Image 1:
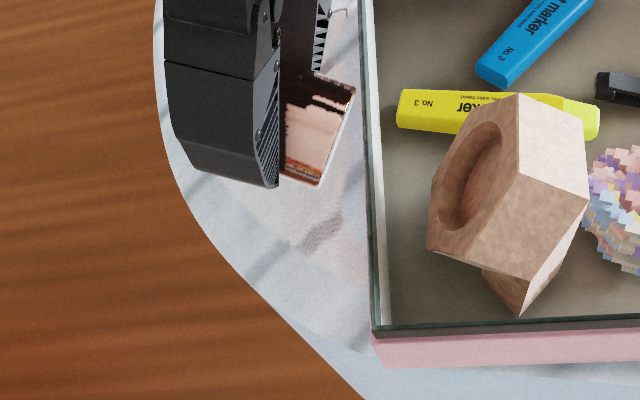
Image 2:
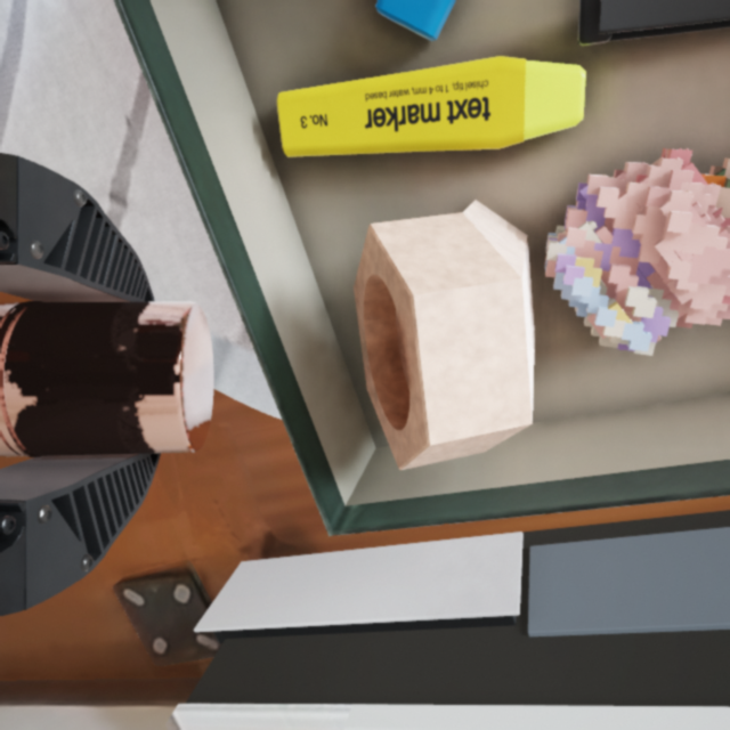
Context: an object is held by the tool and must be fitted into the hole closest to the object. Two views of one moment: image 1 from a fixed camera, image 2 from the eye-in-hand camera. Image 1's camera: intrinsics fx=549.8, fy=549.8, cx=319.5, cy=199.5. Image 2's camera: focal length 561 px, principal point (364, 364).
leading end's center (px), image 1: (337, 139)
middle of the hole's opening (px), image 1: (467, 176)
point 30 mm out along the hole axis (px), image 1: (399, 149)
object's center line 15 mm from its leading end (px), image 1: (301, 126)
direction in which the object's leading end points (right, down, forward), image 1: [0.93, 0.36, -0.03]
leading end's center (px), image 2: (200, 376)
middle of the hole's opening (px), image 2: (384, 352)
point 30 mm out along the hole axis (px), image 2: (282, 370)
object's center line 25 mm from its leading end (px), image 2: (110, 377)
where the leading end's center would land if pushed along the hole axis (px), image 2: (377, 346)
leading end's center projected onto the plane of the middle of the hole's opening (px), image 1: (456, 184)
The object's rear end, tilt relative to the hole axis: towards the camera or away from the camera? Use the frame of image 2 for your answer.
away
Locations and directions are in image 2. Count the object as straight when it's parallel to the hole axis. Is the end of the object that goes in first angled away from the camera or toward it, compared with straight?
toward
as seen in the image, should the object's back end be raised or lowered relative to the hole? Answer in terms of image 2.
it should be lowered.
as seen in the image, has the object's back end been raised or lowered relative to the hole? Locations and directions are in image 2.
it's been raised.
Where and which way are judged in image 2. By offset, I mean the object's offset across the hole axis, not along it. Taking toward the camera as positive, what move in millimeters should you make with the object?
8 mm
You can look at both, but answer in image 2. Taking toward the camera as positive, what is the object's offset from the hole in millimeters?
-8 mm
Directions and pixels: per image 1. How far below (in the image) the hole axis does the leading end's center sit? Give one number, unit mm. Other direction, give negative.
5
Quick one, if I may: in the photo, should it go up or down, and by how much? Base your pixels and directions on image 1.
Up, 5 mm
